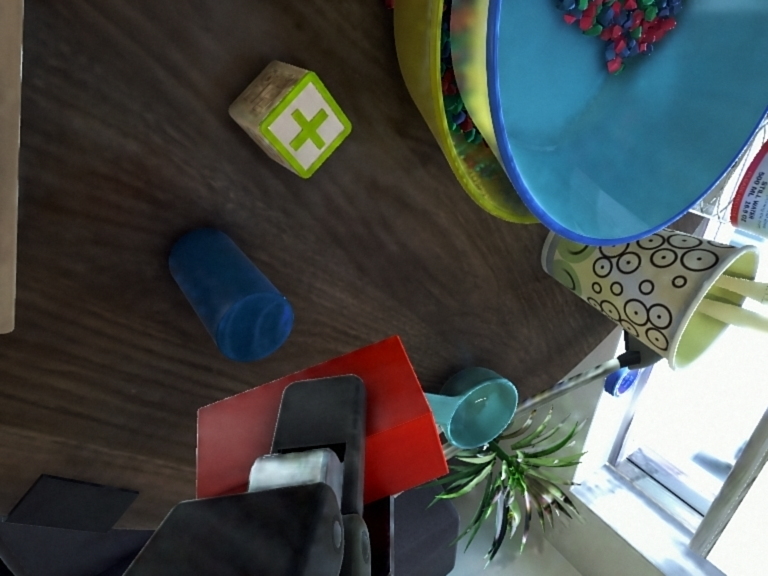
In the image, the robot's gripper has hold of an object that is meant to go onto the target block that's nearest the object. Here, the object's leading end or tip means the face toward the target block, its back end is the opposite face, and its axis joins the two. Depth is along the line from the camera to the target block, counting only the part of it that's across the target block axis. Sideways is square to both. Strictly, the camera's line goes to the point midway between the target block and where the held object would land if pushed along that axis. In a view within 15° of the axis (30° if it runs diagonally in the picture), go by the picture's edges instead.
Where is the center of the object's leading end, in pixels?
[314, 401]
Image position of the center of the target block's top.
[256, 328]
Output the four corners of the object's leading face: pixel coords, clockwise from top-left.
[197, 408], [397, 332], [416, 395], [239, 464]
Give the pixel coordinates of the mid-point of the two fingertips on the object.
[341, 421]
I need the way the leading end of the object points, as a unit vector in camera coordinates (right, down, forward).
[-0.27, -0.57, 0.78]
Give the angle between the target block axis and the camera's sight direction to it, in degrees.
40
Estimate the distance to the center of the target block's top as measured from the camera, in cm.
19.1 cm
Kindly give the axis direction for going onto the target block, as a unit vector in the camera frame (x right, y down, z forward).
[-0.57, -0.45, 0.68]
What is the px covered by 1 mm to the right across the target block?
2.9
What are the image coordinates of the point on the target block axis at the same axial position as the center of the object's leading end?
[314, 401]
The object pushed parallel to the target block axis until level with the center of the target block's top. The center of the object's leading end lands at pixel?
[256, 327]
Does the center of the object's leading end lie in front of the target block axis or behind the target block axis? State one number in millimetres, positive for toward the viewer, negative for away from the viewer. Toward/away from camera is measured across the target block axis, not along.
0.2
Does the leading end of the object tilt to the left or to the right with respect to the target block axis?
right
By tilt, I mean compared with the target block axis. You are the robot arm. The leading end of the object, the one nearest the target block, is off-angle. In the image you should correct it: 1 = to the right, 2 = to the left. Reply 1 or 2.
2
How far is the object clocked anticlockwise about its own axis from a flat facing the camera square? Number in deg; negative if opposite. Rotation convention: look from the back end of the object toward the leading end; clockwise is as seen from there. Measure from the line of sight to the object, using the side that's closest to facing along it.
10
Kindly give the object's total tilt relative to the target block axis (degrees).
19
